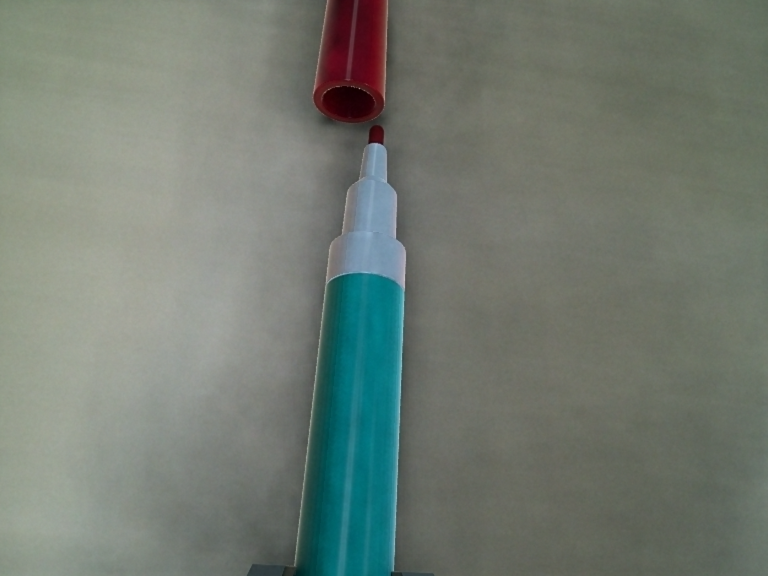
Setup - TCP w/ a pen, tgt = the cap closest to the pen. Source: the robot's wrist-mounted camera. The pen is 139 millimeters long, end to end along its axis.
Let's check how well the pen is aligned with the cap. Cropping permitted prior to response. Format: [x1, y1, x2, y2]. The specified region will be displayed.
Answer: [280, 30, 510, 260]
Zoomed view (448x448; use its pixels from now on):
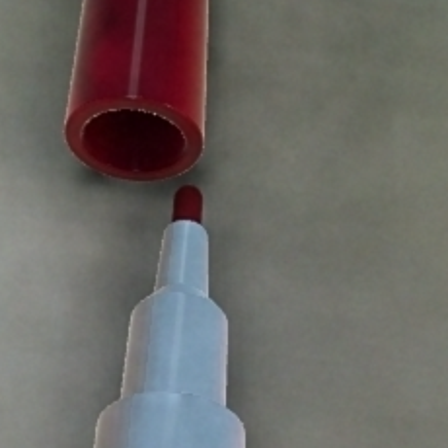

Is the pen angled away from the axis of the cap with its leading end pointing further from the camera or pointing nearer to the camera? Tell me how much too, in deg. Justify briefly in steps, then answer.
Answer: If it were straight, the pen would be seen about 58° from end-on
It's seen about 47° from end-on
Its rear end leans 58 - 47 = 11° nearer to the camera, so its leading end points further from the camera
Answer: Further, 11°

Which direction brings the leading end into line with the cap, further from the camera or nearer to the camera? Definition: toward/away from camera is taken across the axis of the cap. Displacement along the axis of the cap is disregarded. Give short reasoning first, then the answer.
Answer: Leading end at (189, 189), cap at (133, 143)
Gap along the axis ≈ 3.8 mm
Pushed straight in, it lands at (191, 162)
Its miss has a component of 13.1 px further from the camera
Scale that way ≈ 4.83 px/mm
Offset = 13.1 / 4.83 = 2.7 mm
Answer: Nearer

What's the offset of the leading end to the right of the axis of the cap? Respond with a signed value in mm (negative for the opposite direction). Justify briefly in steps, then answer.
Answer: Leading end at (189, 189), cap at (133, 143)
Gap along the axis ≈ 3.8 mm
Pushed straight in, it lands at (191, 162)
Its miss has a component of 58.6 px to the right
Scale that way ≈ 8.28 px/mm
Offset = 58.6 / 8.28 = 7.1 mm
Answer: 7.1

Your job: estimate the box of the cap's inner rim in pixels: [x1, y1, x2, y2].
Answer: [82, 111, 184, 173]

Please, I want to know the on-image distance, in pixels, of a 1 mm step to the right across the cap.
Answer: 8.4

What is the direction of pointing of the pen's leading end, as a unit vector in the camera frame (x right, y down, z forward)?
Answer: [0.05, -0.89, 0.46]

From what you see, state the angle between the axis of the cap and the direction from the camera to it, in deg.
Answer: 56°

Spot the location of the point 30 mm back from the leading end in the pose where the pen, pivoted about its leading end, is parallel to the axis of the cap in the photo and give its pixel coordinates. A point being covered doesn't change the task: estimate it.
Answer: (172, 420)
